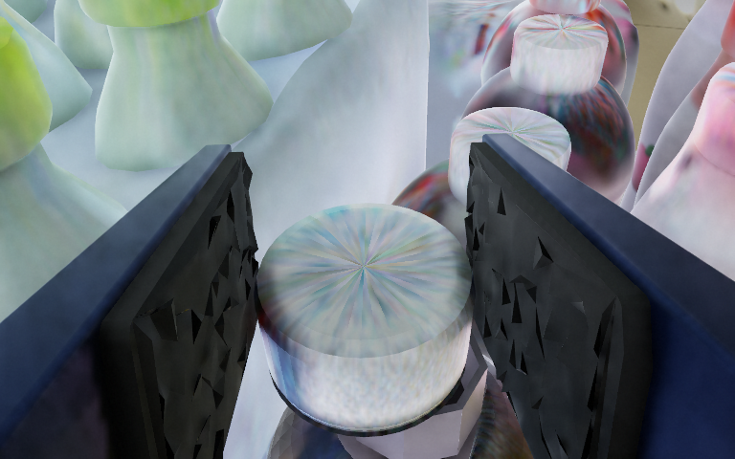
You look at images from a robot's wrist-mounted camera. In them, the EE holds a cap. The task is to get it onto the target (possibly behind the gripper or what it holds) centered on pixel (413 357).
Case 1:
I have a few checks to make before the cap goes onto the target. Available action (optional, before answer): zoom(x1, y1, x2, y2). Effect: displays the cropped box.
zoom(160, 39, 580, 459)
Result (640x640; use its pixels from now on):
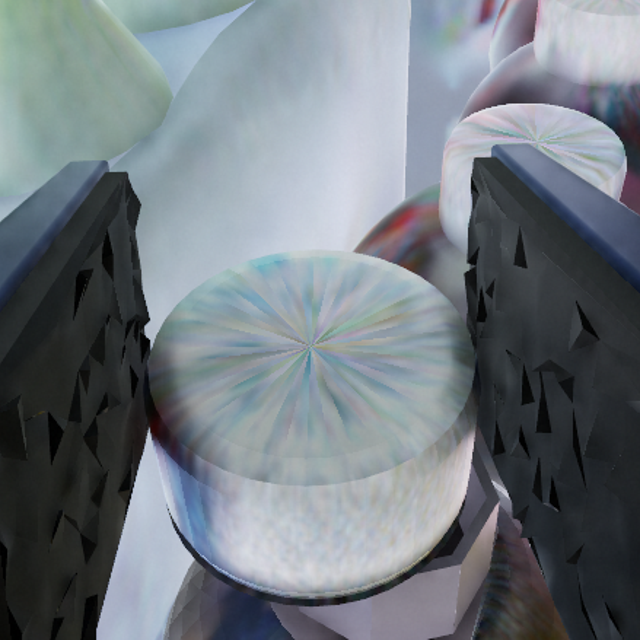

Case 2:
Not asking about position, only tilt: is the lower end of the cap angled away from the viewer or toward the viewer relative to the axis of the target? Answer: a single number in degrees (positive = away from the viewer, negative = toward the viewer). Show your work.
If it were straight, the cap would be seen about 39° from end-on
It's seen about 37° from end-on
Its rear end leans 39 - 37 = 2° toward the viewer, so its lower end points away from the viewer
Answer: 2

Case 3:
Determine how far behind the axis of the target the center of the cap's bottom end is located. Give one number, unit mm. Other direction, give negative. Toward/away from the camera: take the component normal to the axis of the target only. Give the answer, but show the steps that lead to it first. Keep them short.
Lower end at (315, 468), target at (386, 485)
Gap along the axis ≈ 11.6 mm
Pushed straight on, it lands at (319, 532)
Its miss has a component of 46.5 px toward the viewer
Scale that way ≈ 7.09 px/mm
Offset = 46.5 / 7.09 = 6.6 mm
Answer: -6.6

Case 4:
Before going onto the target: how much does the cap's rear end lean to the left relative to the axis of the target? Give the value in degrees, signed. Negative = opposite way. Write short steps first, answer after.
Lower end at (315, 468)
10 mm back along its center line: (312, 405)
If it were straight, that would be at (311, 404)
The difference has a component of 0.4 px to the right
At about 10.07 px/mm, that's 0.4 / 10.07 = 0.0 mm
Its rear end leans asin(0.0 / 10) = 0° that way
Answer: 0

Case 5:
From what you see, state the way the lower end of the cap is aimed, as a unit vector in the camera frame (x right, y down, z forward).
[0.03, 0.75, 0.67]

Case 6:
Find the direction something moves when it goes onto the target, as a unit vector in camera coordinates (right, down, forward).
[0.04, 0.76, 0.65]

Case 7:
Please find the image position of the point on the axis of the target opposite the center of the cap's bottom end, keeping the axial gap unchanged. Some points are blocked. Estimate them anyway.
(387, 420)
